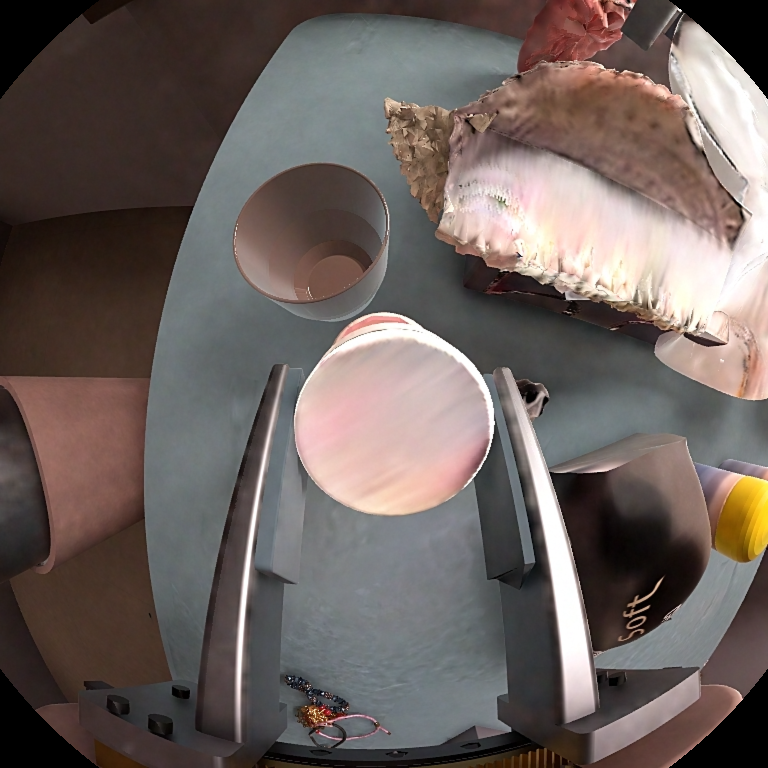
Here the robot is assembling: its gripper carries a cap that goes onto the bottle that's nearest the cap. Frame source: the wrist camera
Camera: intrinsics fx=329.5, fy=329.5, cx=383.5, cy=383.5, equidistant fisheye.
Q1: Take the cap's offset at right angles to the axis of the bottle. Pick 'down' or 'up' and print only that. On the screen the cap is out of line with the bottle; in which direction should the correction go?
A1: up
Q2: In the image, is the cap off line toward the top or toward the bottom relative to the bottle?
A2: Toward the bottom
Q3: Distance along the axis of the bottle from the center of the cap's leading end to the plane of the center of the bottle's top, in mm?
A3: Can't tell exactly when looking along the axis: roughly 25 to 37 mm. A look from the side would help.
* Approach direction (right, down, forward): [0.01, -0.01, 1.00]
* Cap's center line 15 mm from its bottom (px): x=394, y=428
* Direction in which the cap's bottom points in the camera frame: [-0.04, -0.27, 0.96]
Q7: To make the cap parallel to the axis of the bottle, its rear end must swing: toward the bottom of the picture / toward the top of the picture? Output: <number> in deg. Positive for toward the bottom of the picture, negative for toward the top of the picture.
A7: -15.5
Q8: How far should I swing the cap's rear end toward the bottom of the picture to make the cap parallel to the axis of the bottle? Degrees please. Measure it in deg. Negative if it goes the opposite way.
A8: -15.5
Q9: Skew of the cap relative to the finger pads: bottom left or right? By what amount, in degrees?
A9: Left, 0.2°
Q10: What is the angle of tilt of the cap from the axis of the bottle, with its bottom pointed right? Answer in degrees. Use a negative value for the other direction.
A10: -2.6
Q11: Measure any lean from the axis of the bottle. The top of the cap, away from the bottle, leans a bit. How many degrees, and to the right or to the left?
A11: 2.6° to the right
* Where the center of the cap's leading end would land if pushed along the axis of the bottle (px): x=389, y=398
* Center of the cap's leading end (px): x=390, y=404
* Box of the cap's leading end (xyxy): [309, 322, 469, 475]
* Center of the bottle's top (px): x=383, y=365
